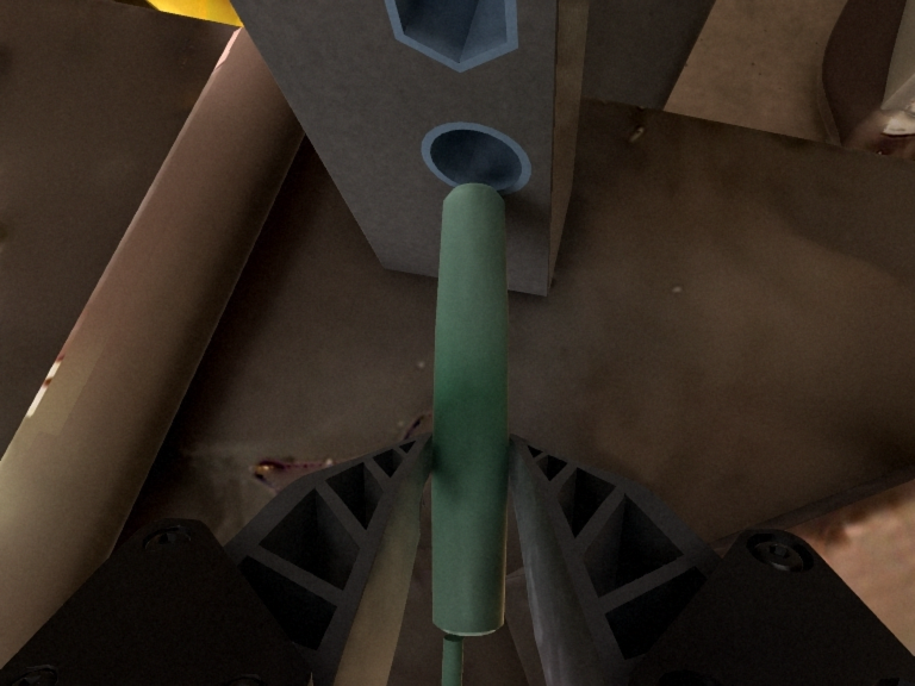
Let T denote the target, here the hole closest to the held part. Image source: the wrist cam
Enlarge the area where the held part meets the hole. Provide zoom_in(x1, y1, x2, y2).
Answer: zoom_in(240, 40, 610, 410)
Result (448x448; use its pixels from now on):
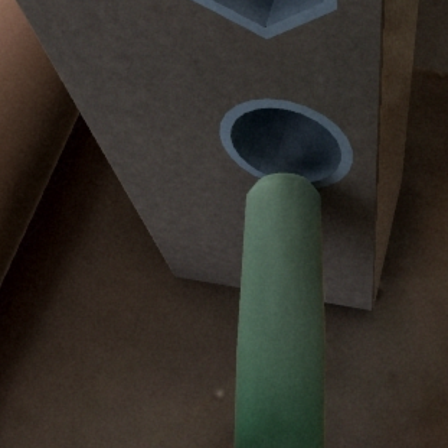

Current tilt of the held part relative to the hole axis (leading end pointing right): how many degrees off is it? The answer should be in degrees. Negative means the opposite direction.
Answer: -14

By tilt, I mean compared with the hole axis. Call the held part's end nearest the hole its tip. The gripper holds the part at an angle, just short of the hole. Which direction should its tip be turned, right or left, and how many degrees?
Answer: Right, 14 degrees

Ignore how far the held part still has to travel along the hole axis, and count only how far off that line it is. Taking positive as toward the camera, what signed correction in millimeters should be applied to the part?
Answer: +9 mm

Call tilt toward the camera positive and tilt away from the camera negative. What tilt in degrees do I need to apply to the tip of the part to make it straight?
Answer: -5°

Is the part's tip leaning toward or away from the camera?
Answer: It's leaning toward the camera.

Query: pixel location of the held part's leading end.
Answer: (283, 180)

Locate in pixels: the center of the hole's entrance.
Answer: (285, 148)

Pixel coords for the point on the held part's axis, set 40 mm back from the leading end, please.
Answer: (279, 390)

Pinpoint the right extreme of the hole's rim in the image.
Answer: (340, 164)

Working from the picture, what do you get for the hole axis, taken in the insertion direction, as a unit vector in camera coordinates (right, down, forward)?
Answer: [0.25, -0.92, 0.29]

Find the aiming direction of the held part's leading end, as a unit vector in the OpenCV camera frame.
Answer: [0.02, -0.98, 0.18]

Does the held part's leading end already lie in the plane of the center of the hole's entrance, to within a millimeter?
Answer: Yes

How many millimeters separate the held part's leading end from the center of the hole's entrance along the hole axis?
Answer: 1 mm

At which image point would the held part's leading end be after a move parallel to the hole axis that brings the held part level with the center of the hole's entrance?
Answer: (284, 177)

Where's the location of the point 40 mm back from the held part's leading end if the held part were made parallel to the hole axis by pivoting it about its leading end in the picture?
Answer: (228, 378)
